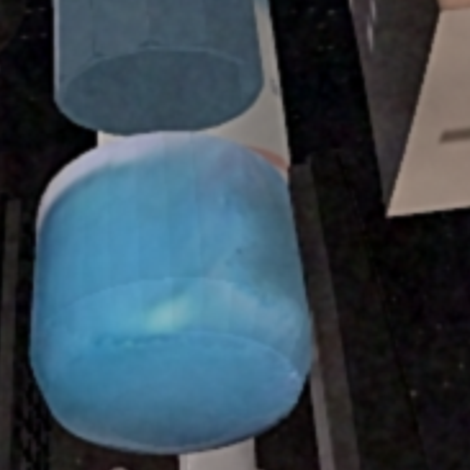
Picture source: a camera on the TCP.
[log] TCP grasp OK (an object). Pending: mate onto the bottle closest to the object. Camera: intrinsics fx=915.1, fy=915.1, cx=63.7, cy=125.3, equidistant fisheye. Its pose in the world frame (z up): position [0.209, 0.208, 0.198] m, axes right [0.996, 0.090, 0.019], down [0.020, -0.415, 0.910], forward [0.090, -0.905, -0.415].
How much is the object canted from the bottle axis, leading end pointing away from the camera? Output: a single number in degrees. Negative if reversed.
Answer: +22.1

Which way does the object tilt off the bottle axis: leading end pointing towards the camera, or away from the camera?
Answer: away

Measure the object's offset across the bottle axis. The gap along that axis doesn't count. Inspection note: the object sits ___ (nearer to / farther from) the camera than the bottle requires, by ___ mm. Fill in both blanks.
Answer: Farther from, 2.5 mm

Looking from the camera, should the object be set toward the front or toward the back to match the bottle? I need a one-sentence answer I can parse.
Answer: It should be set toward the front.

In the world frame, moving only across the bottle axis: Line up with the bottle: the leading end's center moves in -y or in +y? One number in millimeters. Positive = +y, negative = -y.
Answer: +2.5

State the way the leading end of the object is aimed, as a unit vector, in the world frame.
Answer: [0.08, -0.37, -0.93]

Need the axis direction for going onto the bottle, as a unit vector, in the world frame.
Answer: [0.00, 0.00, -1.00]

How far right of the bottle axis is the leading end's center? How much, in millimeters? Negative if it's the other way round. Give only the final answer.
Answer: -0.2

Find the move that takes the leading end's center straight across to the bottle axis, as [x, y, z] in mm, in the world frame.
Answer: [-0.3, 2.5, 0.0]
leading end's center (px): [166, 224]
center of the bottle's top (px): [159, 96]
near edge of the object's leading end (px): [160, 131]
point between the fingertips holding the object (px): [165, 219]
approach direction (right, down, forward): [-0.02, -0.91, 0.41]
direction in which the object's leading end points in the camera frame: [0.03, -0.69, 0.72]
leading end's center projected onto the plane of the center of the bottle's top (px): [158, 103]
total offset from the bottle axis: 2.5 mm
